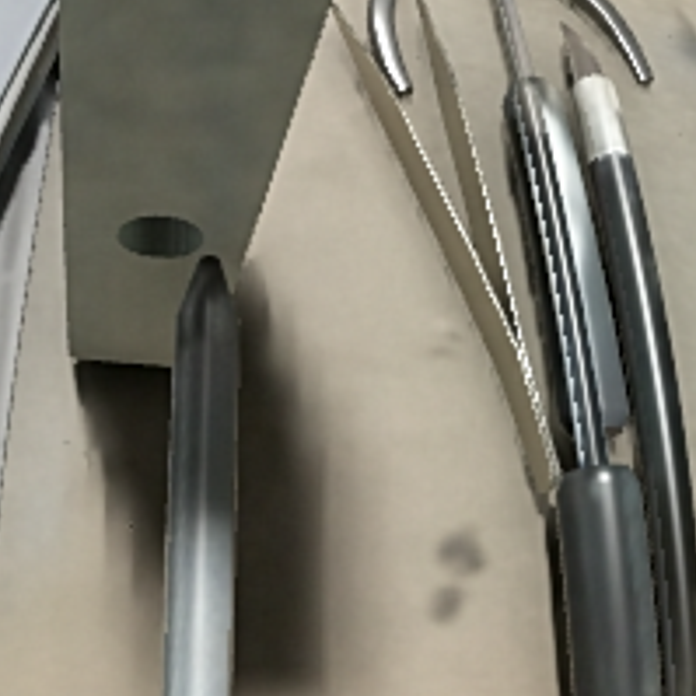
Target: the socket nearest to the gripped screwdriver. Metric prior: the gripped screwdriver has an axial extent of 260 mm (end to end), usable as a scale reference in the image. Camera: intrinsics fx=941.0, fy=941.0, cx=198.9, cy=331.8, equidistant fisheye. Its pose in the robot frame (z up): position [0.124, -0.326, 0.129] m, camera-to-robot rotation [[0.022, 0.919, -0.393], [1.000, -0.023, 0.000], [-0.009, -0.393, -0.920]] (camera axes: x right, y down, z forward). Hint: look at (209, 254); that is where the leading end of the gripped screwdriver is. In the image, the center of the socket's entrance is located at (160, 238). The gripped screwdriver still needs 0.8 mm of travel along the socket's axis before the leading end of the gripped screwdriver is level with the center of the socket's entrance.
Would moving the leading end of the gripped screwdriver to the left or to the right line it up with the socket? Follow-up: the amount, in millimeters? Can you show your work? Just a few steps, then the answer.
Leading end at (209, 254), socket at (160, 238)
Gap along the axis ≈ 0.8 mm
Pushed straight in, it lands at (209, 249)
Its miss has a component of 49.5 px to the right
Scale that way ≈ 8.02 px/mm
Offset = 49.5 / 8.02 = 6.2 mm
Final answer: Left, 6.2 mm
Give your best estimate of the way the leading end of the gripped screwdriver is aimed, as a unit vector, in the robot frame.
[-1.00, 0.05, 0.00]
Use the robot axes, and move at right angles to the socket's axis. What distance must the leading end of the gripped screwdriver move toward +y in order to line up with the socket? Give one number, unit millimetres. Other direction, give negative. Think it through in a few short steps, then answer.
Move to the right ≈ -6.2 mm, along [0.06, 1.00, -0.05]
Move further from the camera ≈ -2.2 mm, along [0.00, -0.05, -1.00]
y: -6.2 × 1.0 + -2.2 × -0.05 = -6.1 mm
Final answer: -6.1
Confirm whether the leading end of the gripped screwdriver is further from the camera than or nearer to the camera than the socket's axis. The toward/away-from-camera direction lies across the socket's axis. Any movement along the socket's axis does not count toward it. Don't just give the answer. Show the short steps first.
Leading end at (209, 254), socket at (160, 238)
Gap along the axis ≈ 0.8 mm
Pushed straight in, it lands at (209, 249)
Its miss has a component of 8.4 px further from the camera
Scale that way ≈ 3.81 px/mm
Offset = 8.4 / 3.81 = 2.2 mm
Final answer: Further
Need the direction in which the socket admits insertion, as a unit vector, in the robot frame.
[-1.00, 0.06, 0.00]
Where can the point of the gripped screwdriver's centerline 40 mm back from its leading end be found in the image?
(199, 576)
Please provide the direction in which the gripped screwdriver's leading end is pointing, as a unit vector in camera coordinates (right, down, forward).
[0.03, -0.92, 0.39]
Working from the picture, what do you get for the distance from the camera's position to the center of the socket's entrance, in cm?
11.7 cm
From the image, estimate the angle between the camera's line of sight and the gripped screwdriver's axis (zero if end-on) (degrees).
62°
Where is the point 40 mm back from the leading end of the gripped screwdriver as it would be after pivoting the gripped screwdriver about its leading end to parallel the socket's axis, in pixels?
(195, 575)
